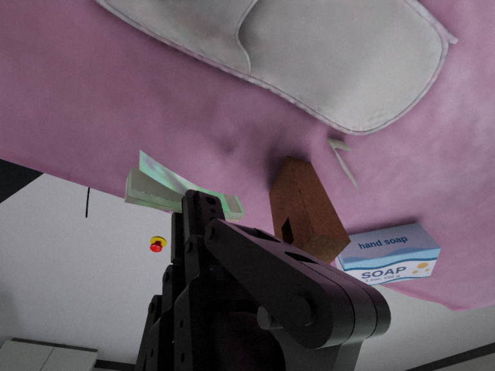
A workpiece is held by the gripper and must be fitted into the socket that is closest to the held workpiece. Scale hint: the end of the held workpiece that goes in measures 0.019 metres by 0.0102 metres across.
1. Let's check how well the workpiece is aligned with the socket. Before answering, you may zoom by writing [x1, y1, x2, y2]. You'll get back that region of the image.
[150, 160, 330, 340]
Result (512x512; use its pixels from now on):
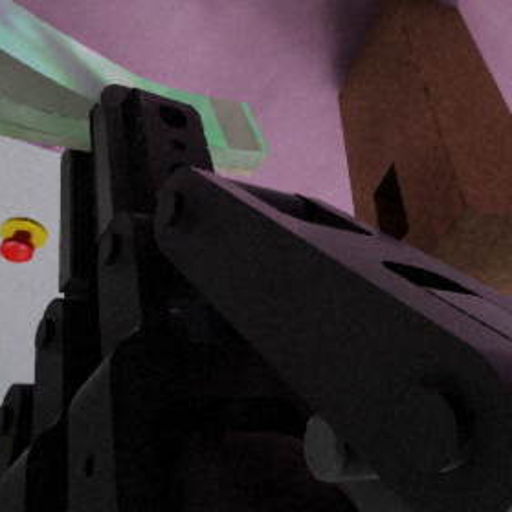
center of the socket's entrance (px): [389, 210]
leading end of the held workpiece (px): [248, 139]
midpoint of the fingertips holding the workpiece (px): [129, 149]
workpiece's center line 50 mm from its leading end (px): [69, 96]
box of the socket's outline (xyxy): [373, 161, 409, 263]
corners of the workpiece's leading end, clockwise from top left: [246, 102], [270, 152], [249, 177], [228, 126]
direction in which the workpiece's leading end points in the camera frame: [0.75, 0.25, 0.61]

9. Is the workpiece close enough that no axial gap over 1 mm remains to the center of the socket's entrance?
no
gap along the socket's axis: 36.0 mm
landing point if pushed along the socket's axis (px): [371, 168]

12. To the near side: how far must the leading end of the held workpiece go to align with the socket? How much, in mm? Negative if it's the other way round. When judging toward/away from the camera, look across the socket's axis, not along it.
17.8

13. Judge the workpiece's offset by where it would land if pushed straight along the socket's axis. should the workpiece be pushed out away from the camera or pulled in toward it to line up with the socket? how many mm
pulled in toward the camera, 17.8 mm

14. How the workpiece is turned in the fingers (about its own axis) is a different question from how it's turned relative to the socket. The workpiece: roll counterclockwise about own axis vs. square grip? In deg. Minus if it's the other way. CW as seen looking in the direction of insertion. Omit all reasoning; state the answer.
1

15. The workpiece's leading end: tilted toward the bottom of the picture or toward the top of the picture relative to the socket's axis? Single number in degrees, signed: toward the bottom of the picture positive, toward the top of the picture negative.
-1

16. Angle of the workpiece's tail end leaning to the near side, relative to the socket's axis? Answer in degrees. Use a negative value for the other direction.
27

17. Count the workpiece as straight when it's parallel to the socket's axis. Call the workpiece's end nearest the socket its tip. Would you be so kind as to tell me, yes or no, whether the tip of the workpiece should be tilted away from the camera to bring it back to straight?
No
